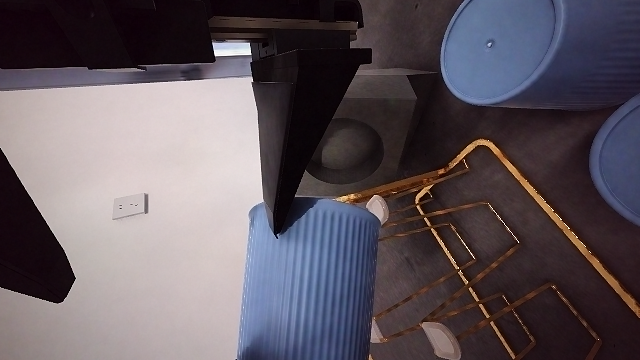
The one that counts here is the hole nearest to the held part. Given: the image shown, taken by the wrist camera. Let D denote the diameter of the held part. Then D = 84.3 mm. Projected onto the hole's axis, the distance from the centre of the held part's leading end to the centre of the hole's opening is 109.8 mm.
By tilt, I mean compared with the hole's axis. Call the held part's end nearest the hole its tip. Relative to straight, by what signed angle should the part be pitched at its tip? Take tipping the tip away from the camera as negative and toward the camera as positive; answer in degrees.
-16°
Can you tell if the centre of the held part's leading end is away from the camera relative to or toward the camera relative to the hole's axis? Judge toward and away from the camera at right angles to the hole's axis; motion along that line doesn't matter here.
Toward
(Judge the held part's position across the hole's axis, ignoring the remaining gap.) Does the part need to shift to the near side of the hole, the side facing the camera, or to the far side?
far
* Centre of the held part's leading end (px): (314, 223)
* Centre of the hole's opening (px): (340, 155)
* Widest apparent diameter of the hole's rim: 85 px
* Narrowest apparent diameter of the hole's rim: 66 px
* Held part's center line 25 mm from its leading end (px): (311, 263)
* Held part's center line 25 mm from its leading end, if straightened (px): (311, 259)
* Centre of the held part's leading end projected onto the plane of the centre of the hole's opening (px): (322, 128)
